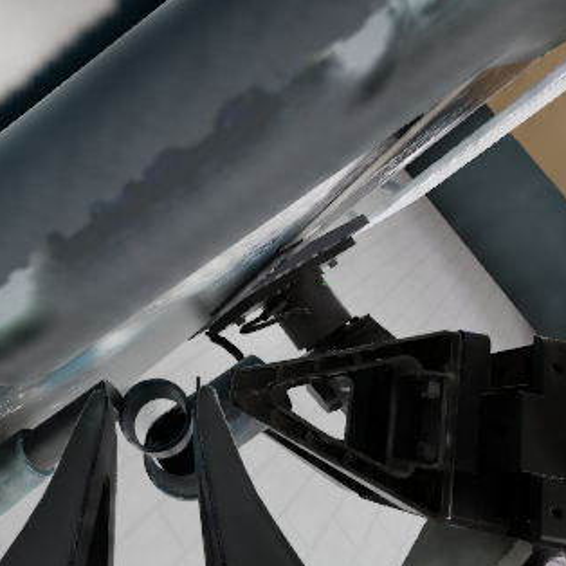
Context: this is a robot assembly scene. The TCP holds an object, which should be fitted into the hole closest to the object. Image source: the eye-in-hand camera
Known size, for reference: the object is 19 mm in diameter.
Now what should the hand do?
Tilt the object's tail end 6 degrees to the right and 8 degrees toward the bottom of the picture, pivoting on its leading end. Move the object 8.4 mm to the right and 8.3 mm toward the bottom of the picture. Then slide it straight in.

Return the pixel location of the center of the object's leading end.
(161, 425)

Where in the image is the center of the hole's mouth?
(188, 453)

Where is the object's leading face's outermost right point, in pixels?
(193, 425)

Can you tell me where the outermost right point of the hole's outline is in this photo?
(228, 453)

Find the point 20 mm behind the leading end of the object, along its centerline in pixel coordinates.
(156, 416)

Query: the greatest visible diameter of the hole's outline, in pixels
82 px

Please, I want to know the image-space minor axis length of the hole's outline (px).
79 px

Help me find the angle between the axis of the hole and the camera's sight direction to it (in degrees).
6 degrees

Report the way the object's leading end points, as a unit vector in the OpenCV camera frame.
[0.06, 0.33, 0.94]

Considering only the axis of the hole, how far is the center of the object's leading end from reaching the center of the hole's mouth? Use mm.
Hard to tell from nearly end-on: roughly 0 to 13 mm. A side view would help.

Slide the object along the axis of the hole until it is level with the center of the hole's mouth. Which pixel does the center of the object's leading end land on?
(161, 425)
